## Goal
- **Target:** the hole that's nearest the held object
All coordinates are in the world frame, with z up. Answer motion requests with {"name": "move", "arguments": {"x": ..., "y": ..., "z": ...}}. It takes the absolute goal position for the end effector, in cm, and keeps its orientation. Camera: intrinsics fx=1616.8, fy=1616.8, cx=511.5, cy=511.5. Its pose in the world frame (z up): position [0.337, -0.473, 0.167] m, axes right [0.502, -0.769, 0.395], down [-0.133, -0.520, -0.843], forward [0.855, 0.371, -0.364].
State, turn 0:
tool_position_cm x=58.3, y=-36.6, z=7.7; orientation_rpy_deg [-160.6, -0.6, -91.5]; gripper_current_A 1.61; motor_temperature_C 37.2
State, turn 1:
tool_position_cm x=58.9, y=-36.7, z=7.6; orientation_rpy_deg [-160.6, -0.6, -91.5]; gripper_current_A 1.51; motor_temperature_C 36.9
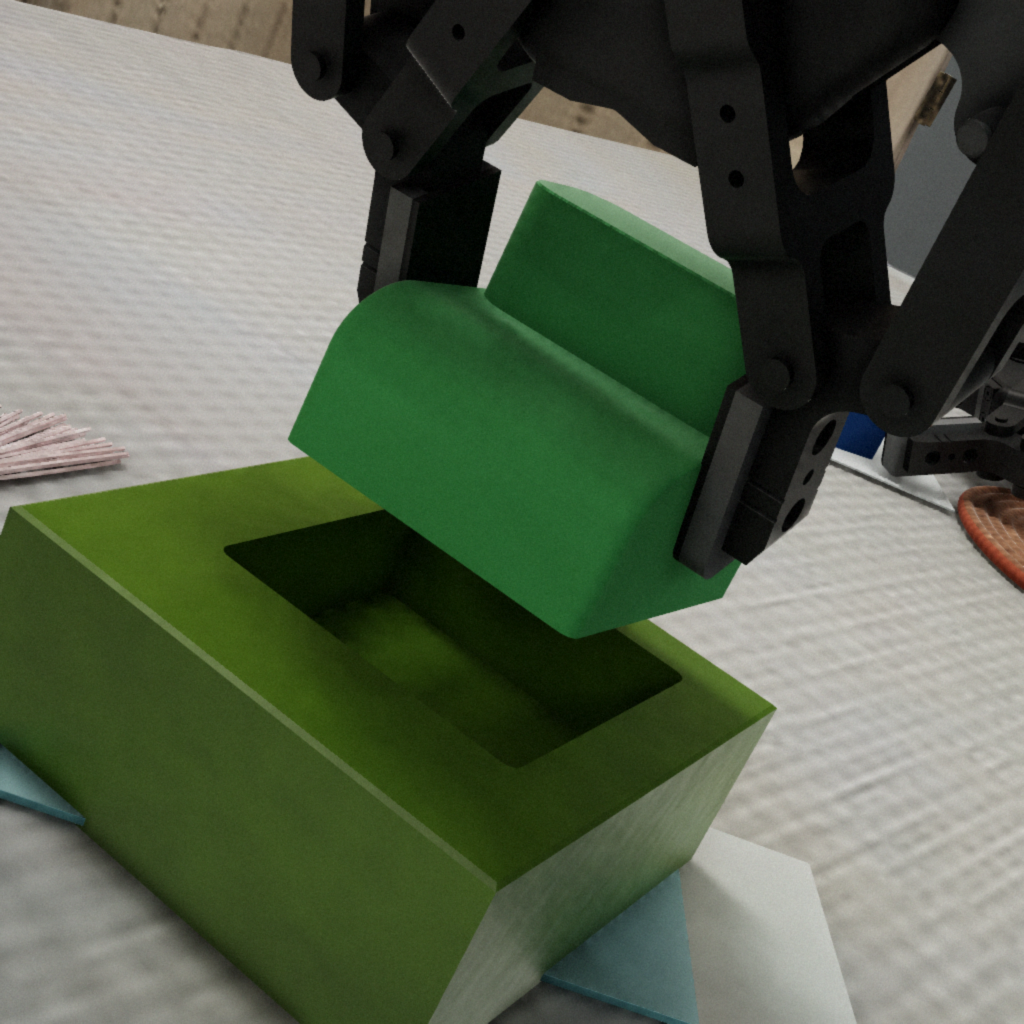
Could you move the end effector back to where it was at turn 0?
{"name": "move", "arguments": {"x": 58.3, "y": -36.6, "z": 7.7}}

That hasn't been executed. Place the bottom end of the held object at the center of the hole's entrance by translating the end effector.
{"name": "move", "arguments": {"x": 58.4, "y": -36.8, "z": 5.7}}
